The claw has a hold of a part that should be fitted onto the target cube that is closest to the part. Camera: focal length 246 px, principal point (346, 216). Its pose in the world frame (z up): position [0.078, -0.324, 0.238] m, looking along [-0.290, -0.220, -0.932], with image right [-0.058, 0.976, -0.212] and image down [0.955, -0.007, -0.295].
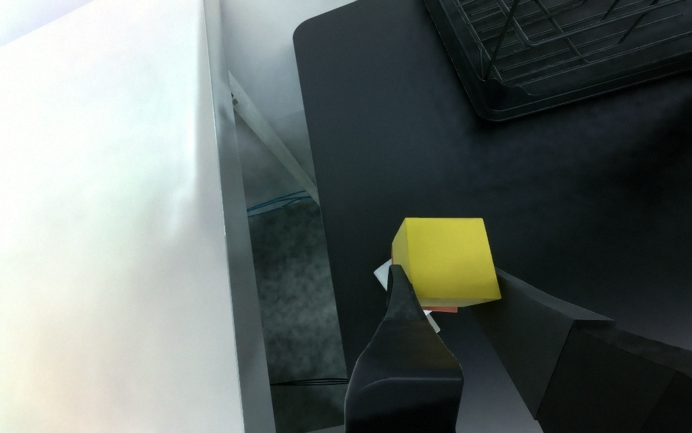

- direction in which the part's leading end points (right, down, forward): [0.02, 0.42, 0.91]
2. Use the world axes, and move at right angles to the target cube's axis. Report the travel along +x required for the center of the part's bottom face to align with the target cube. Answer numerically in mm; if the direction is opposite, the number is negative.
1.8
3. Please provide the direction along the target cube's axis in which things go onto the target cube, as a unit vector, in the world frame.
[0.00, 0.00, -1.00]
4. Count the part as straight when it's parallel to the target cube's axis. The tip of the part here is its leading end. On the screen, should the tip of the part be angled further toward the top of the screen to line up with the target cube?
Yes
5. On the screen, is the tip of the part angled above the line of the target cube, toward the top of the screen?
No
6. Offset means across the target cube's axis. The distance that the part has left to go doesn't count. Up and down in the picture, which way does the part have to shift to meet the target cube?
Down
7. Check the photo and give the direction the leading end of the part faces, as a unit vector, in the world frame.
[0.14, -0.19, -0.97]
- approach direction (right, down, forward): [0.21, 0.30, 0.93]
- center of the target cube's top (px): (422, 277)
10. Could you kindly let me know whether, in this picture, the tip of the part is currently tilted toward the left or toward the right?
The tip is tilted toward the left.
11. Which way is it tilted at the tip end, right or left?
left
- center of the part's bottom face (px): (425, 272)
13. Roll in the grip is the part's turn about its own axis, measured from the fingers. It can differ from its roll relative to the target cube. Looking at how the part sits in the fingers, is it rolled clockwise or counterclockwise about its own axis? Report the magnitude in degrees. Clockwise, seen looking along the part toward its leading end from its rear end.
0°
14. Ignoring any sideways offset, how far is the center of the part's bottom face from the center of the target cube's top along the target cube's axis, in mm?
Unclear from nearly end-on: roughly 0 to 15 mm. A side view would help.
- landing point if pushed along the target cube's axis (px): (424, 273)
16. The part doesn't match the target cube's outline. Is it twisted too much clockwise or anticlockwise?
anticlockwise
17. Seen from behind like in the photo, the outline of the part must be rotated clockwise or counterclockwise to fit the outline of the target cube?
clockwise
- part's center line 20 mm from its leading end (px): (437, 263)
